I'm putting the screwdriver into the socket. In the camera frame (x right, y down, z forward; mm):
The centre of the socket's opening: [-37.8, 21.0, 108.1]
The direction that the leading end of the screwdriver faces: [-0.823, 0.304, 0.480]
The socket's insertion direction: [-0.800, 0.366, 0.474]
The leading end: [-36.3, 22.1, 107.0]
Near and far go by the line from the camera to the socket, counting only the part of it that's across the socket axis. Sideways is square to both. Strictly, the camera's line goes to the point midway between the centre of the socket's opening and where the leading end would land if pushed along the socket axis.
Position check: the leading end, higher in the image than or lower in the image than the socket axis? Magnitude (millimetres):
1.7 mm lower
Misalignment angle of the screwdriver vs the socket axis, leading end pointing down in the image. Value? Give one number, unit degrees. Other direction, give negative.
-3.8
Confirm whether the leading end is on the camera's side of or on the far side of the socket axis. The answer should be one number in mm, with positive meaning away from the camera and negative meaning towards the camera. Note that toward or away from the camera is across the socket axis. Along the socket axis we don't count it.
-0.4
